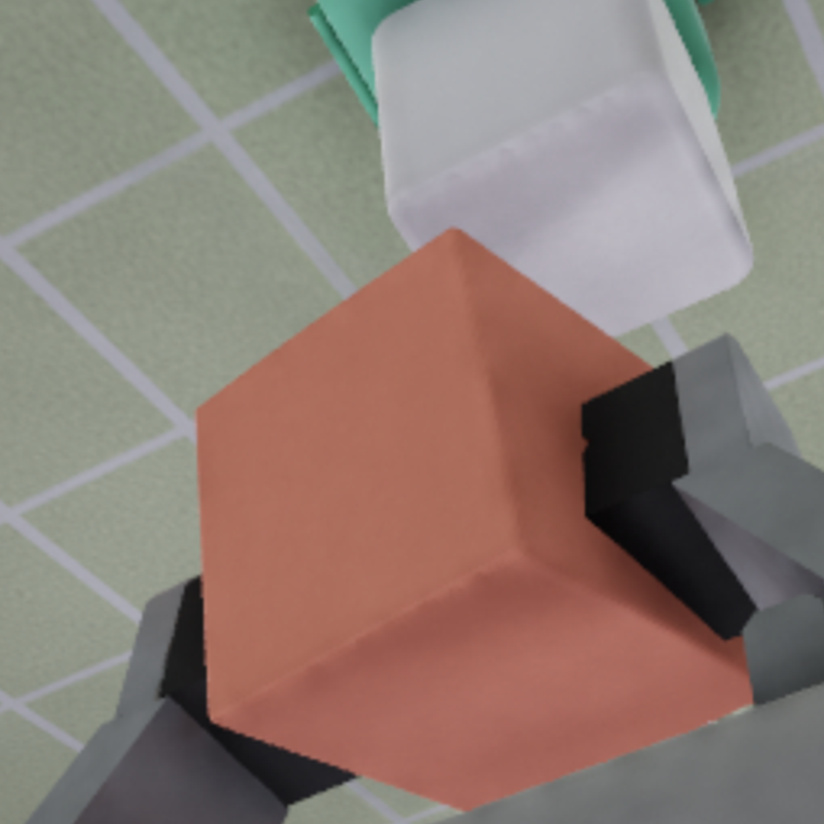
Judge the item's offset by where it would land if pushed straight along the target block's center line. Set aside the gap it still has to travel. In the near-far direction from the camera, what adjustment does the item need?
Move it farther from the camera.
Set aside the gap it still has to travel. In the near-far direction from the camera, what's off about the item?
It's too near the camera.
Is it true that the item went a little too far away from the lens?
No
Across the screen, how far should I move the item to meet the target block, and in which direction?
15.9 mm to the right
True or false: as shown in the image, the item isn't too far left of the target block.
False
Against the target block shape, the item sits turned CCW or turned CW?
CCW
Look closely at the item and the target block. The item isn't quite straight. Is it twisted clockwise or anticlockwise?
anticlockwise
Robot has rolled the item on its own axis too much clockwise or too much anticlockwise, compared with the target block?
anticlockwise
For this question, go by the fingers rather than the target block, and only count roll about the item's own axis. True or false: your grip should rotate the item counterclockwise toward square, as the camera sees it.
False
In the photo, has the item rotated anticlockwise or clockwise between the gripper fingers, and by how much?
It has rotated 12° anticlockwise between the fingers.
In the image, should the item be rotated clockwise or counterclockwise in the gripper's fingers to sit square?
clockwise
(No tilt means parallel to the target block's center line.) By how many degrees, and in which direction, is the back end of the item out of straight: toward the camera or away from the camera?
5°, away from the camera
